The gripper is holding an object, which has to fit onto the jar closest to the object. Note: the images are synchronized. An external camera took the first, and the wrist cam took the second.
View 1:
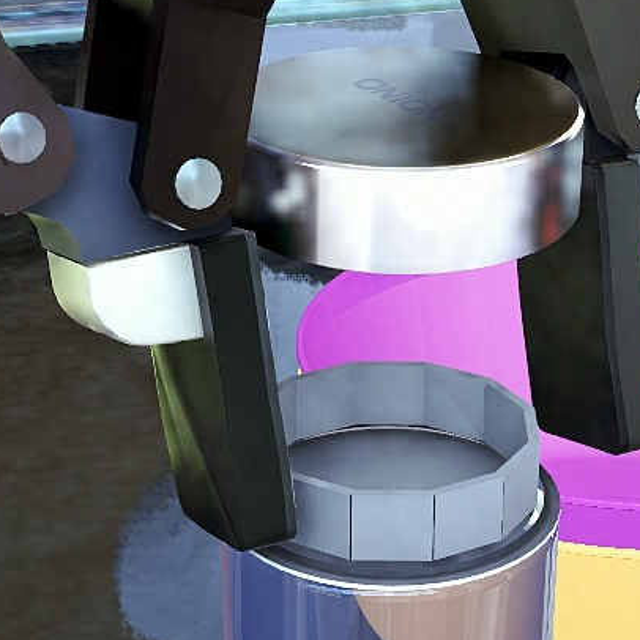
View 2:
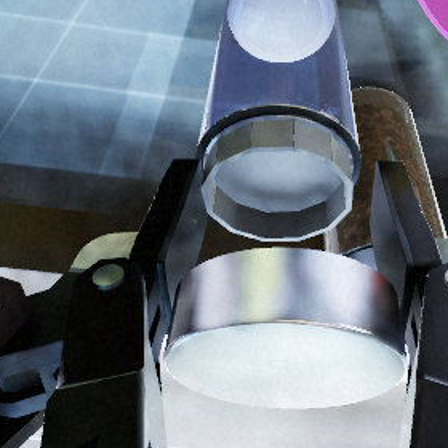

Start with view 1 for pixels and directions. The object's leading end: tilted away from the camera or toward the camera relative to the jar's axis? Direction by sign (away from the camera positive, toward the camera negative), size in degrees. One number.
2

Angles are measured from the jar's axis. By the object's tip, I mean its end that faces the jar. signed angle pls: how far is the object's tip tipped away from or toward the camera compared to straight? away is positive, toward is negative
+2°

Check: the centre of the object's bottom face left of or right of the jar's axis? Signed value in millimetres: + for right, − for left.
1

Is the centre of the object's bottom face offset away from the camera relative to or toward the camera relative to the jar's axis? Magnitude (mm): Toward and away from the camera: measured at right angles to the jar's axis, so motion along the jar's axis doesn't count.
away, 4 mm

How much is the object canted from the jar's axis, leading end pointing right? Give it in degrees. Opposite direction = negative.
0
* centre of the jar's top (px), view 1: (391, 424)
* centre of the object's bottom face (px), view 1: (399, 200)
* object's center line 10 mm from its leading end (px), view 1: (400, 122)
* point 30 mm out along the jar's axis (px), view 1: (393, 199)
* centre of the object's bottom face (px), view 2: (285, 305)
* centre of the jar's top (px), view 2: (277, 199)
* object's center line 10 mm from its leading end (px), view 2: (284, 358)
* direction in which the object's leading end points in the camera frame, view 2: [0.03, -0.69, 0.72]
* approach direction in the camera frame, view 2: [0.02, -0.67, 0.74]
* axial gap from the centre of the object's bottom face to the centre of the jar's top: 28 mm
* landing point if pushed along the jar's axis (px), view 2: (286, 191)
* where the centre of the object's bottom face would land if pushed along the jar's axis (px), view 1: (396, 411)
